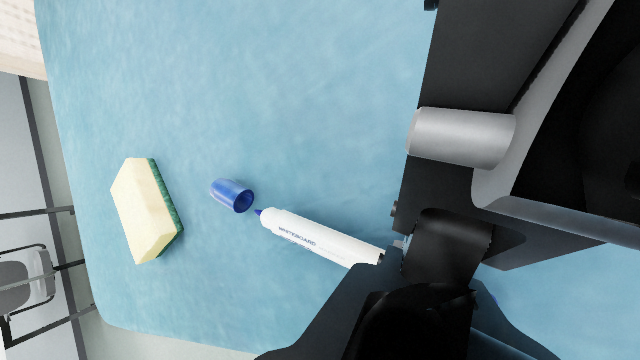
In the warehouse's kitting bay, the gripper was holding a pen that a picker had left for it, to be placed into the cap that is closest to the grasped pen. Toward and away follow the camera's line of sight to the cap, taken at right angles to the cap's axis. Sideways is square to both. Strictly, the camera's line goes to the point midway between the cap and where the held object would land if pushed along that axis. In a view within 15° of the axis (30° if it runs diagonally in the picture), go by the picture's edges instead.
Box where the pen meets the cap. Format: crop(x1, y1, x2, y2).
crop(210, 160, 310, 260)
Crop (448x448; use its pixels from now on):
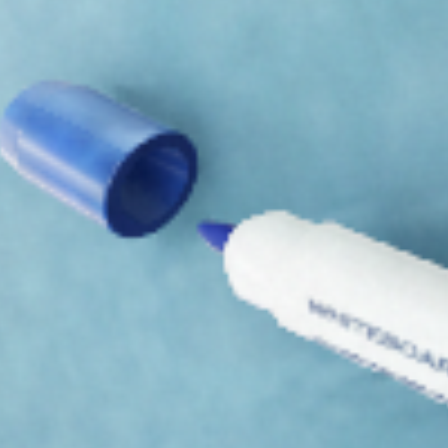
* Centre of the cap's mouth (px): [154, 186]
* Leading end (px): [201, 227]
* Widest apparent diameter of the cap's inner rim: 87 px
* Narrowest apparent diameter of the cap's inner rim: 55 px
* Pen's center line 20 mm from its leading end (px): [308, 274]
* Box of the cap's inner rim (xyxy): [119, 147, 187, 224]
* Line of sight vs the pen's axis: 53 degrees
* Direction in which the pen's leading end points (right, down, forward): [-0.88, -0.27, 0.39]
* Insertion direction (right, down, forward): [-0.85, -0.34, 0.40]
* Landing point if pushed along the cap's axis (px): [122, 182]
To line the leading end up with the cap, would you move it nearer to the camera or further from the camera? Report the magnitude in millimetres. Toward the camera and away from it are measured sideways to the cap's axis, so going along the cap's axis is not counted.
7 mm further
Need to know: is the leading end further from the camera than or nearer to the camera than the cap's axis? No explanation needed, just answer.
Nearer
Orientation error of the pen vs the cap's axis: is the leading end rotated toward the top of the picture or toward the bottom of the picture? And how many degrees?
5 degrees down
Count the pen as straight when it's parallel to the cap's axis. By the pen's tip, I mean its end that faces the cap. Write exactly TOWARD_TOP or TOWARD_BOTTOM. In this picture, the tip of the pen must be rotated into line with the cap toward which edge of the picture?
TOWARD_TOP
